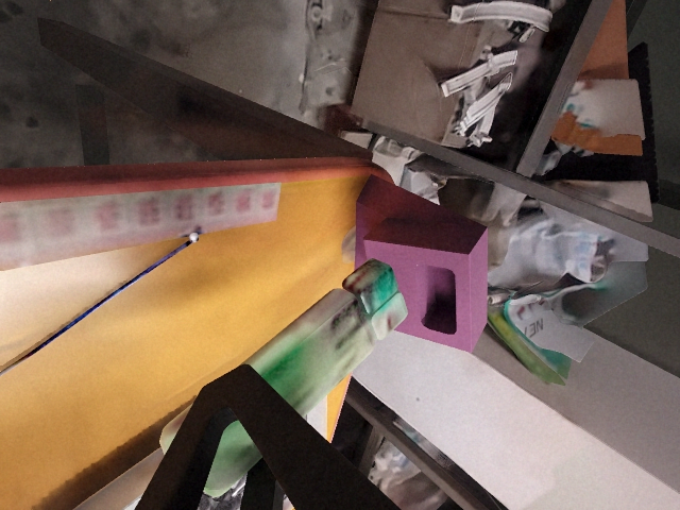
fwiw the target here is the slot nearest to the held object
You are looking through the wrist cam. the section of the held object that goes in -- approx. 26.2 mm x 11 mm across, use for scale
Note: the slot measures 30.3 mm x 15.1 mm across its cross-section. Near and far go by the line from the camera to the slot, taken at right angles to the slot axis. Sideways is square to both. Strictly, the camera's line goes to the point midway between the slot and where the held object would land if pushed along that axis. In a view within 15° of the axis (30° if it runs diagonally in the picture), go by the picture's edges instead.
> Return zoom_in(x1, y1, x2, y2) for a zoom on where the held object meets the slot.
zoom_in(130, 100, 540, 510)
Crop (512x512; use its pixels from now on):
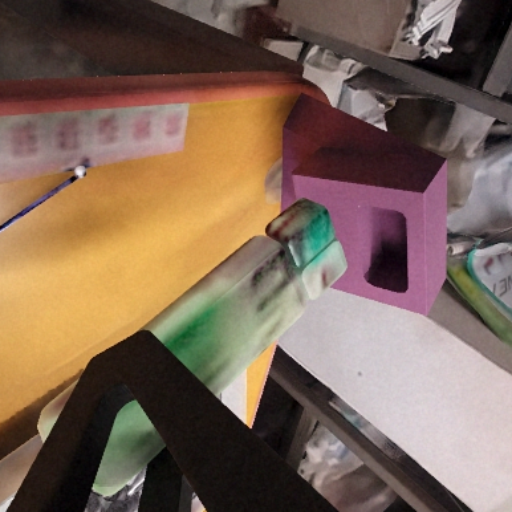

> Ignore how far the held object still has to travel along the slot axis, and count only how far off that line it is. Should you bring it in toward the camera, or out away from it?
Out away from it

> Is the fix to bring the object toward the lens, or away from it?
Away from the lens, 3 mm.

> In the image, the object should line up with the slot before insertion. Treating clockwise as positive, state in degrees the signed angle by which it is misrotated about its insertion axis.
-2°

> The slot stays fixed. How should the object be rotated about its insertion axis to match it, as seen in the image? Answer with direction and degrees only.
clockwise 2 degrees

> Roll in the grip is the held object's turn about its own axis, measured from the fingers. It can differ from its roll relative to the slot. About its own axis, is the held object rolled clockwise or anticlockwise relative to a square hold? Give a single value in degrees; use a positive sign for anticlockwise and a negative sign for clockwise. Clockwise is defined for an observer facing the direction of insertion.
-3

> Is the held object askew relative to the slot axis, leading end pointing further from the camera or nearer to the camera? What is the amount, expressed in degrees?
Nearer, 18°

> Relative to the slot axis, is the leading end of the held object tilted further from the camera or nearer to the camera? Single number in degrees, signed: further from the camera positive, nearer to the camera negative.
-18

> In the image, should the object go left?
No

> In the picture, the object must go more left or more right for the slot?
More right
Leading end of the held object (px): x=329, y=231
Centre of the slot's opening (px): x=382, y=250
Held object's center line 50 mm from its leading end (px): x=192, y=353
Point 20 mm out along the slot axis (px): x=354, y=292
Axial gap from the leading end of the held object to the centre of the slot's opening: 10 mm
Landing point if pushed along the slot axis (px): x=345, y=213
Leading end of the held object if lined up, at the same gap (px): x=368, y=271
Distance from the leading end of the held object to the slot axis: 16 mm
